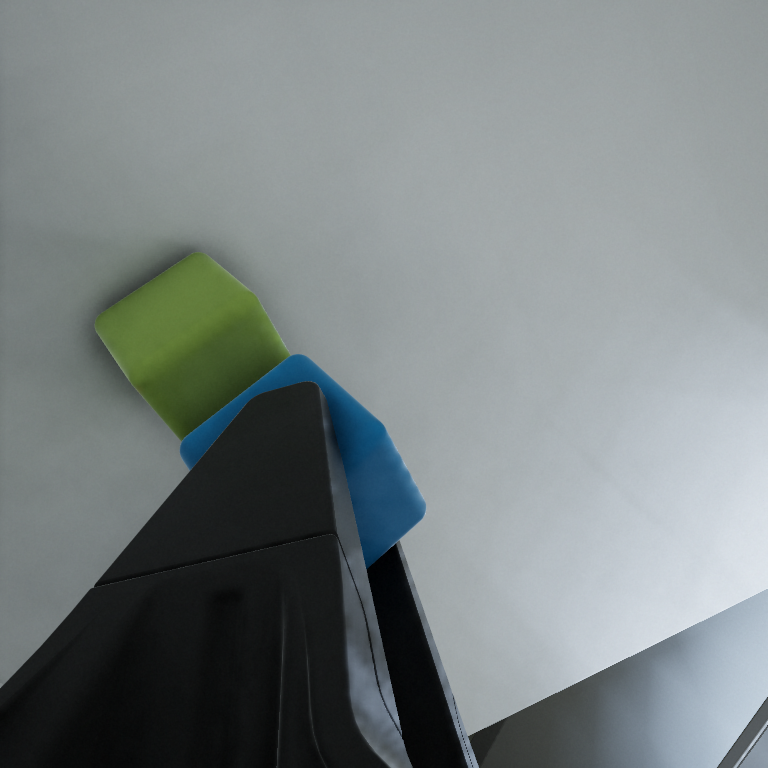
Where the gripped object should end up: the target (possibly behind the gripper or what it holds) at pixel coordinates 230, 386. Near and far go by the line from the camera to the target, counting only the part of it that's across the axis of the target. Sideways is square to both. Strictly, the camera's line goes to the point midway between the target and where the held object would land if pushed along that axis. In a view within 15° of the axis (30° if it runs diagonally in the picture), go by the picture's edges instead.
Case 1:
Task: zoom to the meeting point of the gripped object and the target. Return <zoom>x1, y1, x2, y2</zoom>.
<zoom>70, 260, 410, 600</zoom>
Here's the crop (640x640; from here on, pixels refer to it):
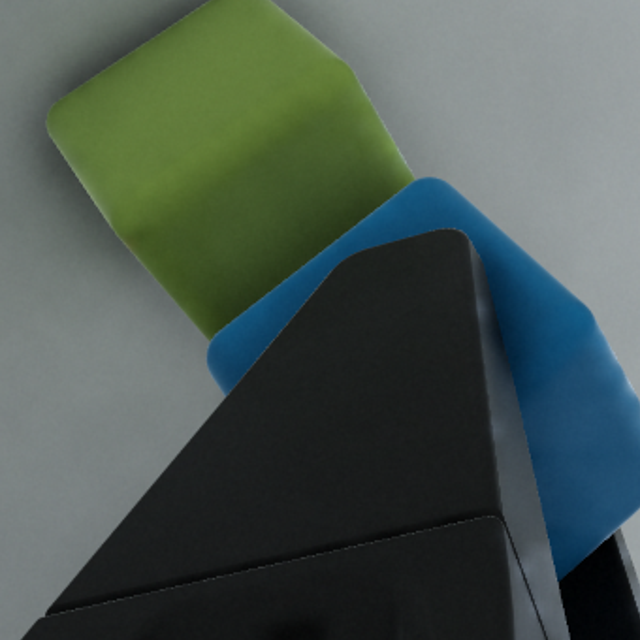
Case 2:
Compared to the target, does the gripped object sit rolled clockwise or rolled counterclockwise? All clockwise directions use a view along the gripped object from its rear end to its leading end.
Counterclockwise
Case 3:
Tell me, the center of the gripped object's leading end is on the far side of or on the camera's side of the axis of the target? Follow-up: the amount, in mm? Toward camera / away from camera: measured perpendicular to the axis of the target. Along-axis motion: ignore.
Far side, 5.4 mm
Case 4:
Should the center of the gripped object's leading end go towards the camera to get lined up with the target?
Yes
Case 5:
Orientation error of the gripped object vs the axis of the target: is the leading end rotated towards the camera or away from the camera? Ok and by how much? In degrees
Towards, 1°
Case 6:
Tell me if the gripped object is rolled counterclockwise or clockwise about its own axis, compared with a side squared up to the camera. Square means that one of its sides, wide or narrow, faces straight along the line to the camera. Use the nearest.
Clockwise
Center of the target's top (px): (302, 237)
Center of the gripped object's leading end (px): (375, 332)
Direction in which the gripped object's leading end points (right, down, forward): [-0.57, -0.47, 0.67]
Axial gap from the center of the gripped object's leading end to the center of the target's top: 11.2 mm
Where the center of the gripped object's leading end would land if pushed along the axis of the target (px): (324, 275)
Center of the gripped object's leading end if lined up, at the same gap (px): (353, 294)
